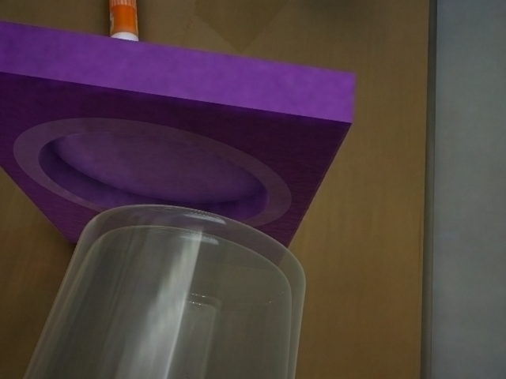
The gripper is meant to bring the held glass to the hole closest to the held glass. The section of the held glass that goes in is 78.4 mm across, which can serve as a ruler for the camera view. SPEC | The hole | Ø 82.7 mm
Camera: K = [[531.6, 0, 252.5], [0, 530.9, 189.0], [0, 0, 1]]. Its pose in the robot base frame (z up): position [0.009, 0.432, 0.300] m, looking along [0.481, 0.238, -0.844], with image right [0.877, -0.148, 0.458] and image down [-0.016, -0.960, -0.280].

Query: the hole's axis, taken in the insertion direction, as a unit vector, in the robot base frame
[0.30, 0.95, 0.00]
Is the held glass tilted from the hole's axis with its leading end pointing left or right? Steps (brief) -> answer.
Leading end at (196, 253)
30 mm back along its center line: (175, 338)
If it were straight, that would be at (182, 341)
The difference has a component of 7.6 px left
At about 3.07 px/mm, that's 7.6 / 3.07 = 2.5 mm
Its rear end leans asin(2.5 / 30) = 5° that way, so its leading end points right
=> right
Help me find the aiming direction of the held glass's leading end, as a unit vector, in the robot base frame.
[0.41, 0.91, -0.10]
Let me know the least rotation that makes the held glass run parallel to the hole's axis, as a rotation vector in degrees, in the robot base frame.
[5, -2, 7]
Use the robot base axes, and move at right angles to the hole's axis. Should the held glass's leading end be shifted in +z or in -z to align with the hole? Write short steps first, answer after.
Move right ≈ -18.6 mm, along [0.91, -0.29, 0.29]
Move away from the camera ≈ 1.8 mm, along [0.27, -0.09, -0.96]
z: -18.6 × 0.29 + 1.8 × -0.96 = -7.1 mm
=> -z
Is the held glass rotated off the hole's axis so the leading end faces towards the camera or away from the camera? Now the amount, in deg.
7° away
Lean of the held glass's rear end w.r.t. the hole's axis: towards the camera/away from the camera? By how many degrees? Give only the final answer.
7° towards
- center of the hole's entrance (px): (156, 187)
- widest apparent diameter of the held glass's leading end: 214 px
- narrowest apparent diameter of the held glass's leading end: 81 px
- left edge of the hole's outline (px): (39, 165)
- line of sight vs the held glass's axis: 68°
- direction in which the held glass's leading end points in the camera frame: [0.18, -0.85, 0.50]
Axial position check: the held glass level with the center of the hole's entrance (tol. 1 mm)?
no
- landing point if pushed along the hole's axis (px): (206, 194)
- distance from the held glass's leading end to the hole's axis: 18.6 mm
